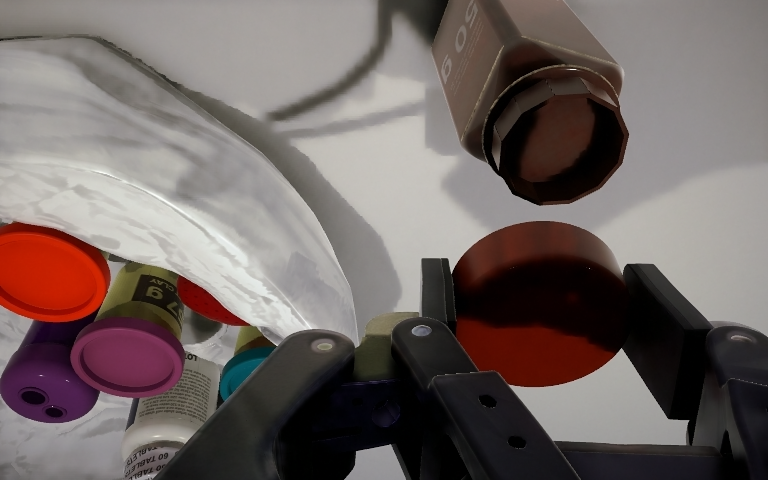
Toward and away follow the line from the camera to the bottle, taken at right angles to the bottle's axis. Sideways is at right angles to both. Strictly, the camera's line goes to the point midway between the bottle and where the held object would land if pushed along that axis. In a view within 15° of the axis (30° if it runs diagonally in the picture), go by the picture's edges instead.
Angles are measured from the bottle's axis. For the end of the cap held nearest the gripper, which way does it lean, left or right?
left
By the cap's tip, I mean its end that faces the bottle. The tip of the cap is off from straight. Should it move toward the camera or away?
toward
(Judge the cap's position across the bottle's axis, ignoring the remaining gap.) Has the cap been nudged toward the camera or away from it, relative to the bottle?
Away from it
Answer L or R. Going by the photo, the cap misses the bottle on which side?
L
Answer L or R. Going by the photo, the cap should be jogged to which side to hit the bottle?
R
